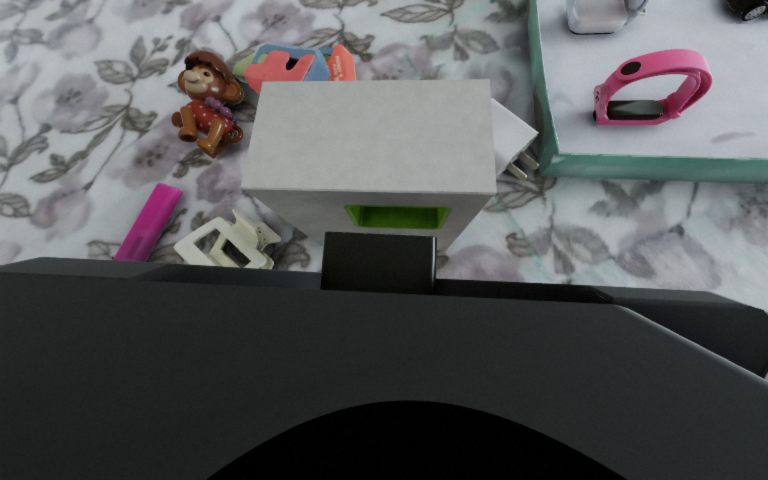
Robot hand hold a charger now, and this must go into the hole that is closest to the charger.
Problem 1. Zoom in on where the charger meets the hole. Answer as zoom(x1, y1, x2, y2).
zoom(210, 60, 520, 370)
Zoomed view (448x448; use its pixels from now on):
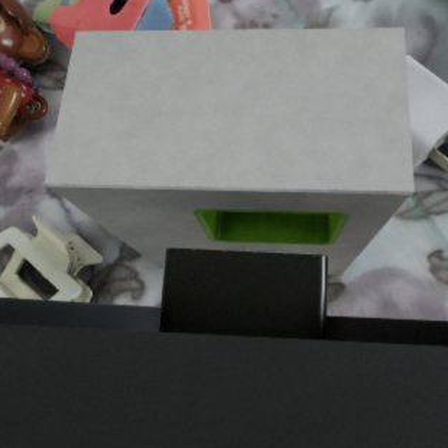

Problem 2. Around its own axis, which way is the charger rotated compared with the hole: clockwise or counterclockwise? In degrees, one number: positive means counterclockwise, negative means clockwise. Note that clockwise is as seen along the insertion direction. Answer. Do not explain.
-3

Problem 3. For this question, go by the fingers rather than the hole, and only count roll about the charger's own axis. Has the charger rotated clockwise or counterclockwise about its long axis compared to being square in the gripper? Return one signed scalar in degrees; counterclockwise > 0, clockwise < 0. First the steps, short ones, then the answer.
Across its leading end, its midline runs from (175, 255) to (320, 262)
Square in the fingers, that would run from (174, 254) to (319, 262)
So it's rolled about 2° counterclockwise
So: 2

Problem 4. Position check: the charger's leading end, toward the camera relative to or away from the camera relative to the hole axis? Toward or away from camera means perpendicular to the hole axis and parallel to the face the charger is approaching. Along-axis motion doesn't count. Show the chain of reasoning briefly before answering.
Leading end at (247, 258), hole at (270, 229)
Gap along the axis ≈ 14.9 mm
Pushed straight in, it lands at (250, 209)
Its miss has a component of 19.1 px toward the camera
Scale that way ≈ 1.12 px/mm
Offset = 19.1 / 1.12 = 17.1 mm
So: Toward

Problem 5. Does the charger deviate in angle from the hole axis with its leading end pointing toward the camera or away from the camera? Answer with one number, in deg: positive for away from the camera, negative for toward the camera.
-6

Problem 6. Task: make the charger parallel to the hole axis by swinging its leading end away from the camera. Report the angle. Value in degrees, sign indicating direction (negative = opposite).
6
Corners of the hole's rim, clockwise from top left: (200, 211), (342, 214), (327, 244), (215, 240)
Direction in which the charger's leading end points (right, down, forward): [0.05, -0.99, 0.14]
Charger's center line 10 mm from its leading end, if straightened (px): (245, 293)
